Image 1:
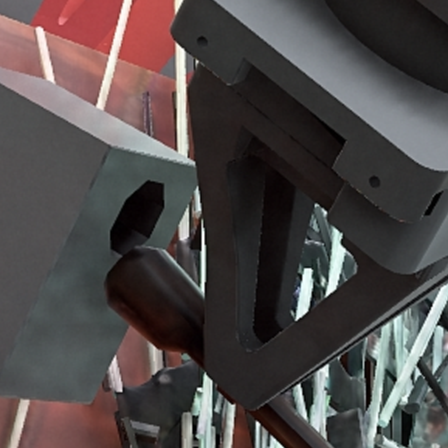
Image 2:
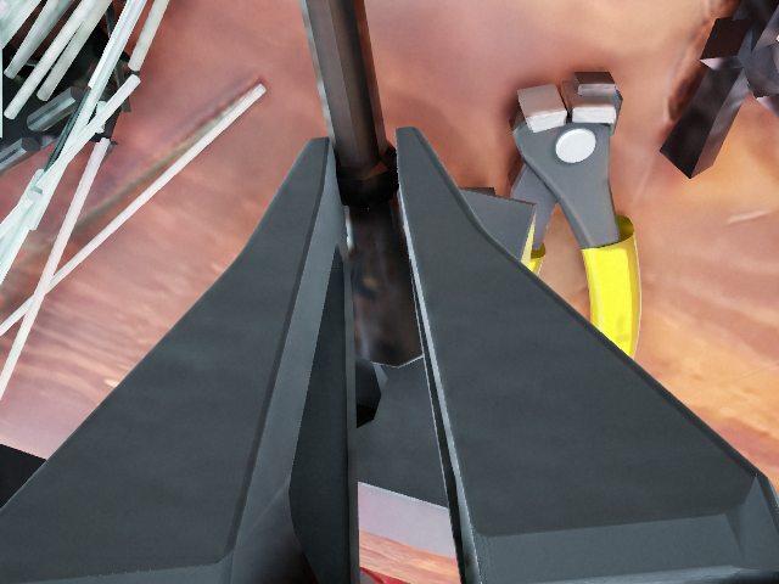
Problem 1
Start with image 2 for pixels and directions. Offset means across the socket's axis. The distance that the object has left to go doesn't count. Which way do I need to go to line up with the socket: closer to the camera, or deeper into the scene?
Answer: Closer to the camera.

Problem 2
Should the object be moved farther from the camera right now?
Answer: No

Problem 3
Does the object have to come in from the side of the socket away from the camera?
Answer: Yes

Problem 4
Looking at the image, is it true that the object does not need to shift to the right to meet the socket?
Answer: Yes

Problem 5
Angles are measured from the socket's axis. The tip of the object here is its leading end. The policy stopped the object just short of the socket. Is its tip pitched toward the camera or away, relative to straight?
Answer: Its tip is pitched toward the camera.
